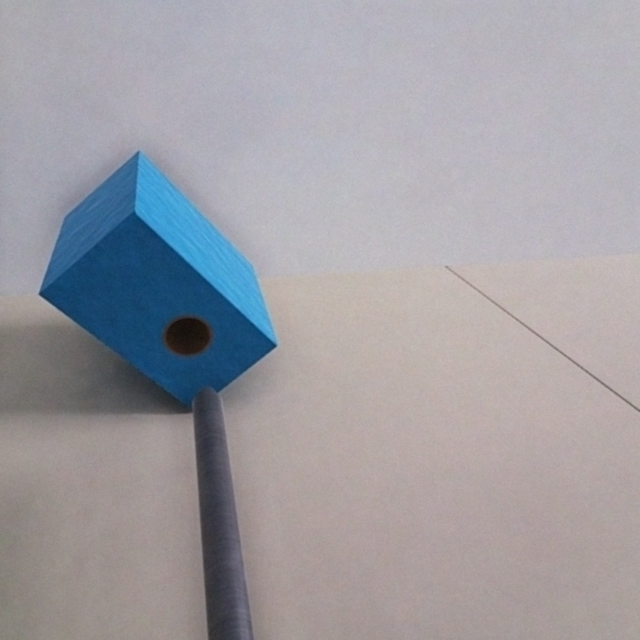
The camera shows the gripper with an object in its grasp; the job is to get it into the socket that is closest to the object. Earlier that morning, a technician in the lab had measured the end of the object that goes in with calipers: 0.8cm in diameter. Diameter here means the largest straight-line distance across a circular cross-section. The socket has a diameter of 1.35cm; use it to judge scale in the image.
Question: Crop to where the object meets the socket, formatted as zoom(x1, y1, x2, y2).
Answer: zoom(50, 270, 300, 520)
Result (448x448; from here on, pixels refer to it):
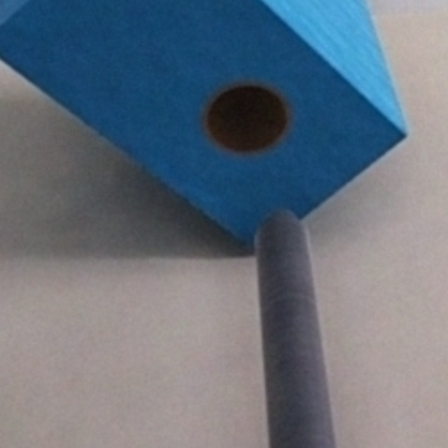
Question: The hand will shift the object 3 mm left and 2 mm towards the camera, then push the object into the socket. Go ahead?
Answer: Yes. It's already straight, so go ahead.
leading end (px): [280, 221]
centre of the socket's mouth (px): [247, 119]
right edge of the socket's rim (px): [286, 115]
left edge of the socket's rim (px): [207, 123]
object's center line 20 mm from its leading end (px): [288, 308]
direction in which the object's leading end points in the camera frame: [-0.22, -0.50, 0.84]
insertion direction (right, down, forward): [-0.23, -0.51, 0.83]
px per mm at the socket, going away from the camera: 4.8
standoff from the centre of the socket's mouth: 27 mm
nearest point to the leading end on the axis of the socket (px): [255, 214]
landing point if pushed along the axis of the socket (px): [268, 126]
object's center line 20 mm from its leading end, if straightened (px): [290, 309]
